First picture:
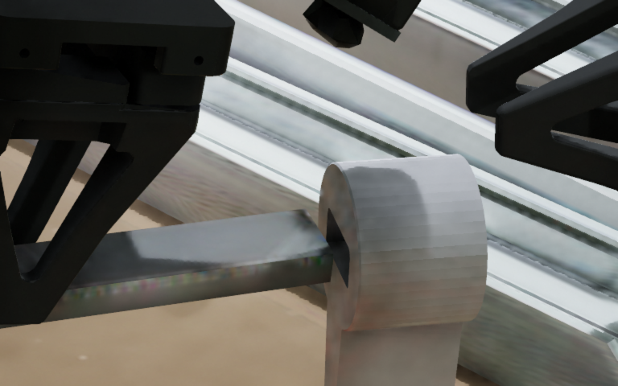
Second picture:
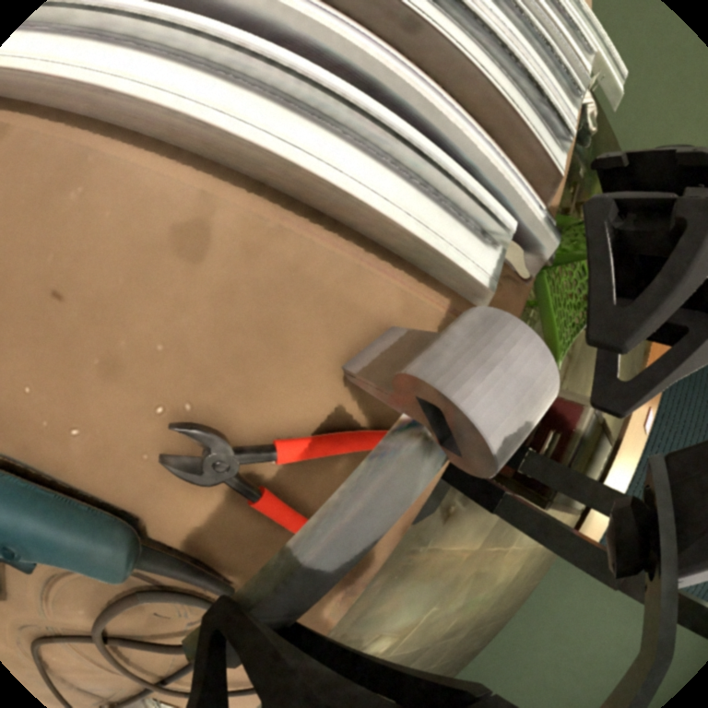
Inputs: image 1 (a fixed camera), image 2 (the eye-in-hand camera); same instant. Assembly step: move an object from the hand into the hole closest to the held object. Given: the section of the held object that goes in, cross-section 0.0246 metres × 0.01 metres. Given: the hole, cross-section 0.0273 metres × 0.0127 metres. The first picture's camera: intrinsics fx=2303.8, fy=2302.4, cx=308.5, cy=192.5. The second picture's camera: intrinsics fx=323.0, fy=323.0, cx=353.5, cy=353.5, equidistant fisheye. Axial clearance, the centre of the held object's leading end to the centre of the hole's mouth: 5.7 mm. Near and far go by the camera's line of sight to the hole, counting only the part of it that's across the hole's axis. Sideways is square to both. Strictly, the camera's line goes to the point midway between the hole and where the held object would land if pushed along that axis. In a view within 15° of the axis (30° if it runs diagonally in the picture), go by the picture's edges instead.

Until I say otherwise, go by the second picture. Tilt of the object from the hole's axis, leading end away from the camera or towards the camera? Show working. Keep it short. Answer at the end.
If it were straight, the object would be seen about 75° from end-on
It's seen about 80° from end-on
Its tail end leans 80 - 75 = 5° away from the camera, so its leading end points towards the camera
So: Towards
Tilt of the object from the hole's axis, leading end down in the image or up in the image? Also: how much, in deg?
Up, 8 deg
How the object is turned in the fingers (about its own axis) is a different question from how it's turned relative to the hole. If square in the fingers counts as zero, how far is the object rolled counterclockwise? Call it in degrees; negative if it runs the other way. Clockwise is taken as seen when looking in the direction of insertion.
-9
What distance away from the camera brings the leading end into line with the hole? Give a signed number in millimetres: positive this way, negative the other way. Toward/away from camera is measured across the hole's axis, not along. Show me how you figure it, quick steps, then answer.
The second picture: leading end at (428, 438), hole at (440, 428)
The first picture: leading end at (317, 243), hole at (337, 246)
Let g be the gap along the axis, d the offset away from the second picture's camera, and s the offset downward in the second picture
s ≈ -0.6 mm
In the second picture it looks 4.9 mm out along the axis: 0.95 g + 0.31 d = 4.9
In the first picture it looks -1.4 mm across the axis (down is positive): 0.96 d - 0.27 s = -1.4
Solving: g = 5.7 mm, d = -1.6 mm
So: 1.6
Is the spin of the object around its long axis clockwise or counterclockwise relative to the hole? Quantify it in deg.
Clockwise, 6 deg
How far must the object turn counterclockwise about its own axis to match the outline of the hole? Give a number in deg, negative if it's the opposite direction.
6
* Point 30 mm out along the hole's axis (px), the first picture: (237, 254)
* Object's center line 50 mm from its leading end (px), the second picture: (329, 550)
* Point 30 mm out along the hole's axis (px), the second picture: (375, 489)
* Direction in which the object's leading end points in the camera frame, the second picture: [0.66, -0.72, 0.22]
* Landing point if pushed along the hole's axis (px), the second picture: (440, 426)
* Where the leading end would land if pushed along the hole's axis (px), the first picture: (336, 242)
